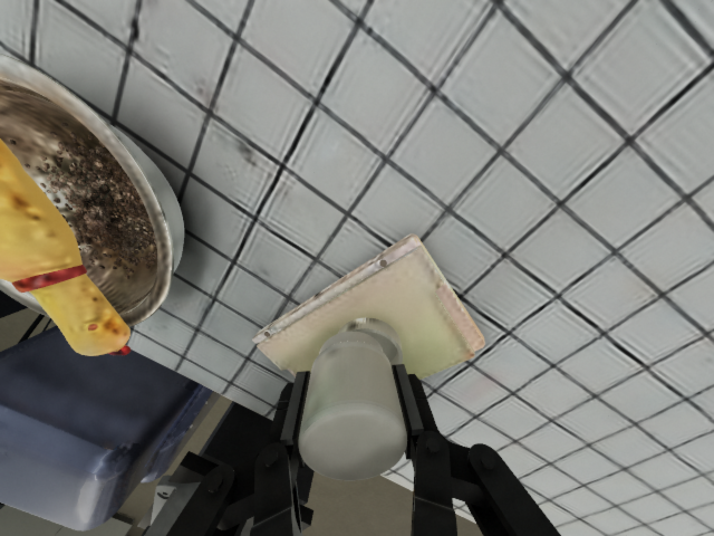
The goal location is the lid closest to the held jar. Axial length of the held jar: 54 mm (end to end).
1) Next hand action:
Tilt the held jar's back end 7.3 degrees left and 2.2 degrees away from the camera, pivoting on its leading end. Shift the held jar 10.1 mm right and 2.5 mm away from the camera. Then slide it straight in.
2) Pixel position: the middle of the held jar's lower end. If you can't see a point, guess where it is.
[351, 358]
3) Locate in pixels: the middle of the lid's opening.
[367, 357]
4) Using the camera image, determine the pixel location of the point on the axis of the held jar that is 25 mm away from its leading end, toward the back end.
[352, 391]
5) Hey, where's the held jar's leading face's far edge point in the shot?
[349, 382]
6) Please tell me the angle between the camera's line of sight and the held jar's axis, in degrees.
42.2
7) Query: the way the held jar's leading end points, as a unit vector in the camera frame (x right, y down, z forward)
[-0.04, -0.35, 0.93]
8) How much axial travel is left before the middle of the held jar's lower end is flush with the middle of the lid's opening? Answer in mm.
4.8 mm
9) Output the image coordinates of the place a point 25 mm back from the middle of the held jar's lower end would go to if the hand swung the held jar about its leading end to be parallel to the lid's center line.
[346, 392]
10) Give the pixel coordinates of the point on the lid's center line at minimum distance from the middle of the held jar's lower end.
[366, 363]
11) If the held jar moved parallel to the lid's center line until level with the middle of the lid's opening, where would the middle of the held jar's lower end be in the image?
[352, 352]
